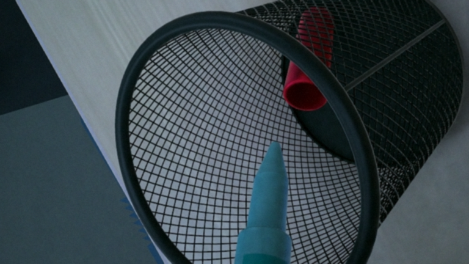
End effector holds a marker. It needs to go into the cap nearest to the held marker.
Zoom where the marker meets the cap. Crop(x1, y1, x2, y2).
crop(140, 0, 360, 220)
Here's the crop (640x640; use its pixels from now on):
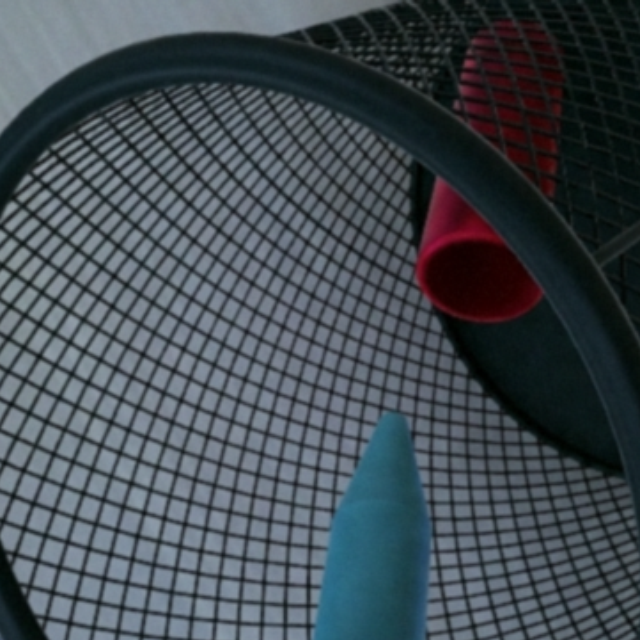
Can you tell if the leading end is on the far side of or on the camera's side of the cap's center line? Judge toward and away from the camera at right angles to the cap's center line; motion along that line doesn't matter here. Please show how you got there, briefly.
Leading end at (393, 417), cap at (479, 280)
Gap along the axis ≈ 26.0 mm
Pushed straight in, it lands at (424, 255)
Its miss has a component of 15.0 px towards the camera
Scale that way ≈ 5.5 px/mm
Offset = 15.0 / 5.5 = 2.7 mm
=> Camera's side
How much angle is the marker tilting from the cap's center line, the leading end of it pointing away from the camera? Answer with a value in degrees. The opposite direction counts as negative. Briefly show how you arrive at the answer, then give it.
Leading end at (393, 417)
20 mm back along its center line: (377, 566)
If it were straight, that would be at (366, 562)
The difference has a component of 2.3 px away from the camera
At about 5.04 px/mm, that's 2.3 / 5.04 = 0.5 mm
Its tail end leans asin(0.5 / 20) = 1° that way, so its leading end points towards the camera
=> -1
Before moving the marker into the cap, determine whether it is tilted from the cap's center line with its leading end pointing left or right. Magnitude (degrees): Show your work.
Leading end at (393, 417)
20 mm back along its center line: (377, 566)
If it were straight, that would be at (366, 562)
The difference has a component of 11.6 px right
At about 9.32 px/mm, that's 11.6 / 9.32 = 1.2 mm
Its tail end leans asin(1.2 / 20) = 3° that way, so its leading end points left
=> Left, 3°
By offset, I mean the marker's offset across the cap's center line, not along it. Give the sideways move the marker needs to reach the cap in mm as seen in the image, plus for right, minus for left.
+7.3 mm
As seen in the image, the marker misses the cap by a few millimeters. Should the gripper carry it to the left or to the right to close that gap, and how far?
To the right, 7.3 mm
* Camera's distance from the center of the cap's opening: 20.7 cm
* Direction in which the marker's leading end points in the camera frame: [0.13, -0.79, 0.60]
